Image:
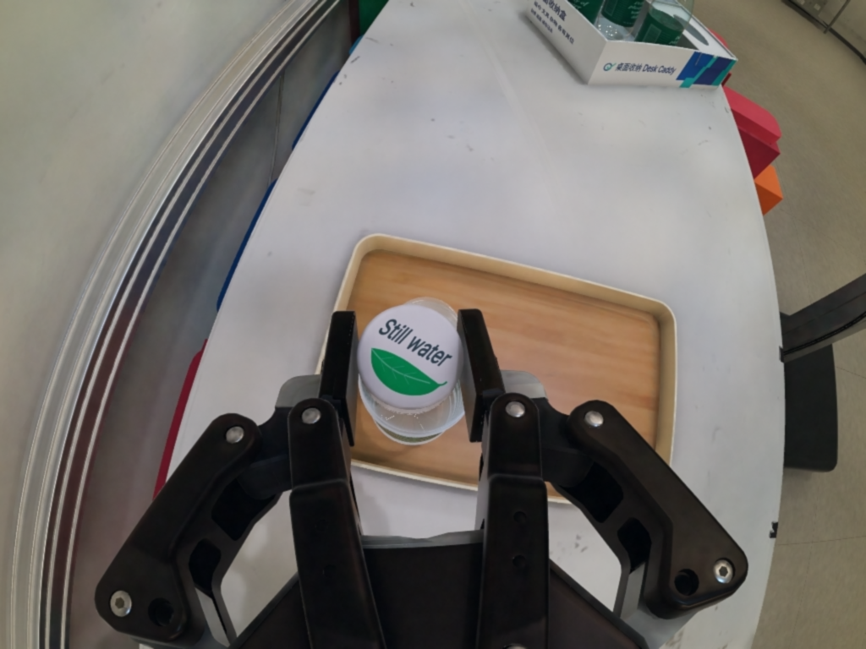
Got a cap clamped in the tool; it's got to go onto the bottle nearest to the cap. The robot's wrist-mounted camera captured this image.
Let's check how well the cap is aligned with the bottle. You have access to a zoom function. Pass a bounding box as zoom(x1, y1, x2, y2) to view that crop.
zoom(230, 250, 480, 500)
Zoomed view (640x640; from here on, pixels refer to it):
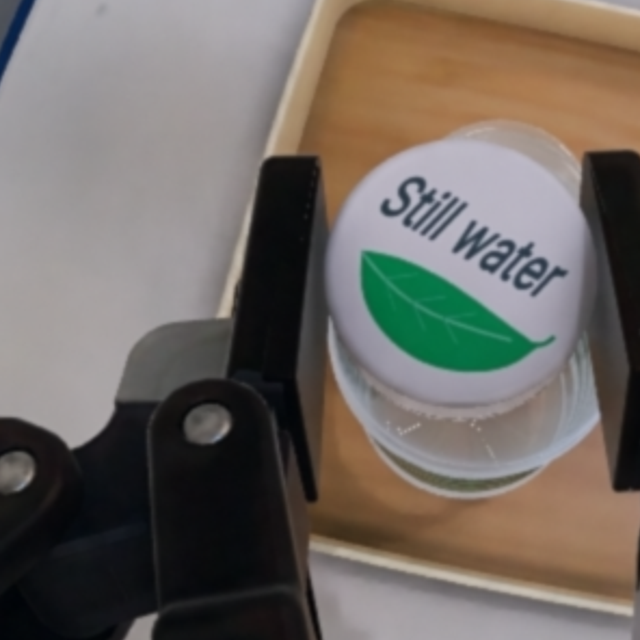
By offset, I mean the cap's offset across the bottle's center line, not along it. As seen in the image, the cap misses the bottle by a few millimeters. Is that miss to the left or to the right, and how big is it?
To the left, 3.9 mm
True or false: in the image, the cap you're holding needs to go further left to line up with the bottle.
False
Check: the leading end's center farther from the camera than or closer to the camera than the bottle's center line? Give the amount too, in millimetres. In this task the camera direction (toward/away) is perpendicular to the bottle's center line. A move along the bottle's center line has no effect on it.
14.6 mm closer
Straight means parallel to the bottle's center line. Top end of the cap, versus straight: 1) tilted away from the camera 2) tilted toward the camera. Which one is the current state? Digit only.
2
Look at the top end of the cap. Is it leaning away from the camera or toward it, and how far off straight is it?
Toward the camera, 4 degrees
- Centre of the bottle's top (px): (501, 203)
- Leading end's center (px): (458, 292)
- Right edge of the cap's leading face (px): (585, 310)
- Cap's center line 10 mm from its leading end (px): (460, 277)
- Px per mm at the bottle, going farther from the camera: 6.9
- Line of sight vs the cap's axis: 10°
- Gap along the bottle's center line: 5.6 mm
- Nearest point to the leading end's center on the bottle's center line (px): (504, 189)
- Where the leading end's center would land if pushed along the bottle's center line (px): (458, 302)
